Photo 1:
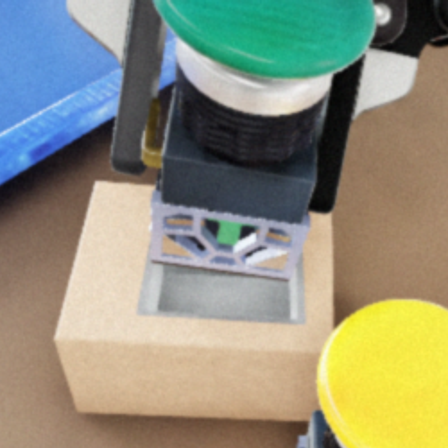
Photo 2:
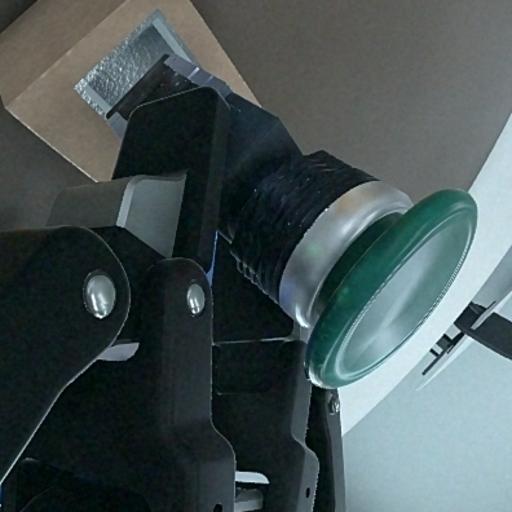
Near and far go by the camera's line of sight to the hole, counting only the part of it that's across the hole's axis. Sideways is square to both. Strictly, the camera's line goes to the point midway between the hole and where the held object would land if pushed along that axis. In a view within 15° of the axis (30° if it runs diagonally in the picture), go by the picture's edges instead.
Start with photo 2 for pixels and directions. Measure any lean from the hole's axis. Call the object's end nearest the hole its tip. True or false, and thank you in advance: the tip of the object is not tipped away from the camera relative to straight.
False
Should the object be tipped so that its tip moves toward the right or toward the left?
Its tip should move toward the right.
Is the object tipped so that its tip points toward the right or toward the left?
Its tip points toward the left.
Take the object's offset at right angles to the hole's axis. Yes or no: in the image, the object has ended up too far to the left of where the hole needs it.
Yes
